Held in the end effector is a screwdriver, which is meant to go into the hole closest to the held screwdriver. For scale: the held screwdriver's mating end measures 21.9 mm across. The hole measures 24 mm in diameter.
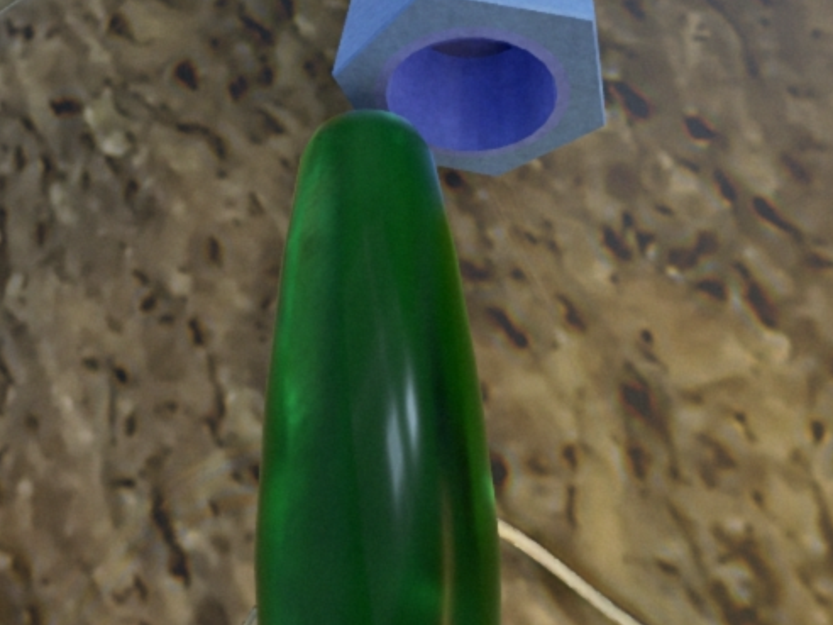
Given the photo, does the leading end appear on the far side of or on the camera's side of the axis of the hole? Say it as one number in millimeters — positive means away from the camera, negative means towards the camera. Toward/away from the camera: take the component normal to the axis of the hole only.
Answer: 3.2
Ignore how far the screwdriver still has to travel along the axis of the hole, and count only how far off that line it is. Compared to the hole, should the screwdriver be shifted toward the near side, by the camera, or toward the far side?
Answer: Toward the near side, 3.2 mm.
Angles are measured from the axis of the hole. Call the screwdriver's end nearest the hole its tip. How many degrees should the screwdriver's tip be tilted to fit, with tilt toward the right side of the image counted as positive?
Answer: 10°
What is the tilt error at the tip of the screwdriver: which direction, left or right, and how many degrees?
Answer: Left, 10°
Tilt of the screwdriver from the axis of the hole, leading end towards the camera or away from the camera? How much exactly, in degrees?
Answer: 0°
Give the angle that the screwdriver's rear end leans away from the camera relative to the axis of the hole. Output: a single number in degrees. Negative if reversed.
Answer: 0
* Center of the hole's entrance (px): [468, 101]
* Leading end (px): [365, 135]
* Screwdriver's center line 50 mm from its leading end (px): [377, 559]
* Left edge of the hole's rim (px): [385, 93]
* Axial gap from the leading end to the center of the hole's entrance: 5.8 mm
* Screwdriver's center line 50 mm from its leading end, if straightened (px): [287, 550]
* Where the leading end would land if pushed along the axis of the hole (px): [371, 105]
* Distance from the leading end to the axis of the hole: 14.6 mm
